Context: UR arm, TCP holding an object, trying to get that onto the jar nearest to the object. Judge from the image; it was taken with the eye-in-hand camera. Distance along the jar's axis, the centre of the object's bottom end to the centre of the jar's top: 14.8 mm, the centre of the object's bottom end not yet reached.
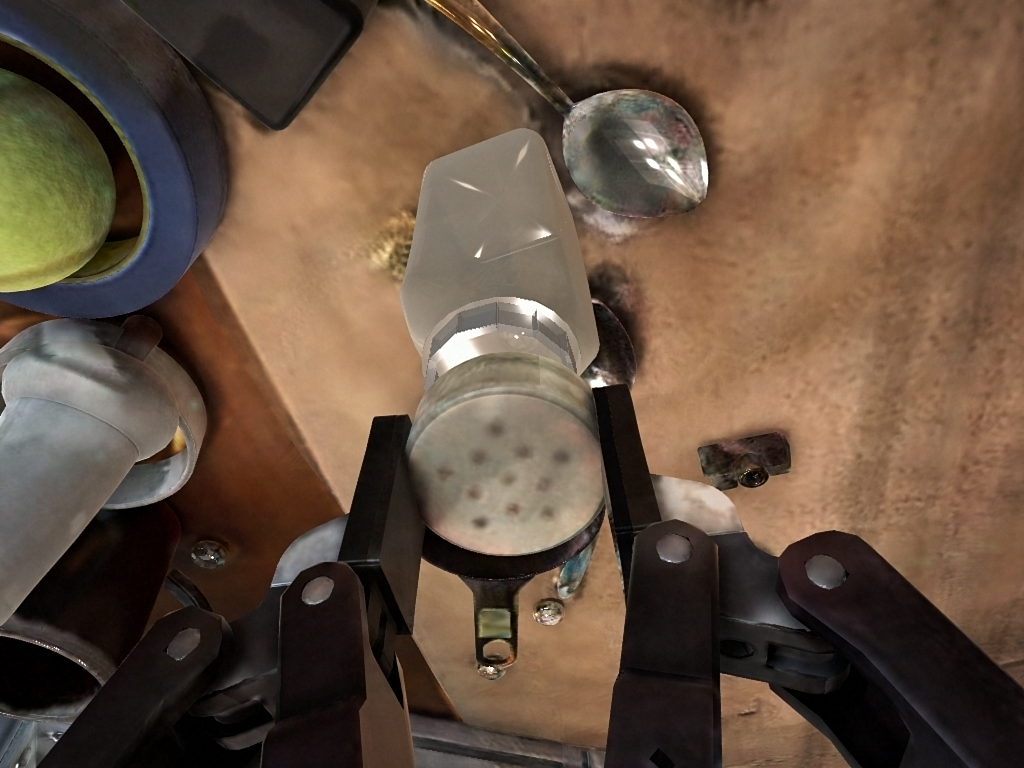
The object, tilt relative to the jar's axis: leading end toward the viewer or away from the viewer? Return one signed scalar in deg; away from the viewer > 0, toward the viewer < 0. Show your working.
Leading end at [509, 434]
10 mm back along its center line: [508, 462]
If it were straight, that would be at [509, 468]
The difference has a component of 5.3 px toward the viewer
At about 3.52 px/mm, that's 5.3 / 3.52 = 1.5 mm
Its tail end leans asin(1.5 / 10) = 9° that way, so its leading end points away from the viewer
Final answer: +9
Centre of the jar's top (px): [500, 388]
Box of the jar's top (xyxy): [423, 324, 577, 443]
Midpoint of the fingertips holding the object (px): [506, 430]
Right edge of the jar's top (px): [577, 388]
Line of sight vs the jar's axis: 39 degrees
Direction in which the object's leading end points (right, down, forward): [0.03, -0.50, 0.87]
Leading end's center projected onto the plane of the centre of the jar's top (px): [509, 390]
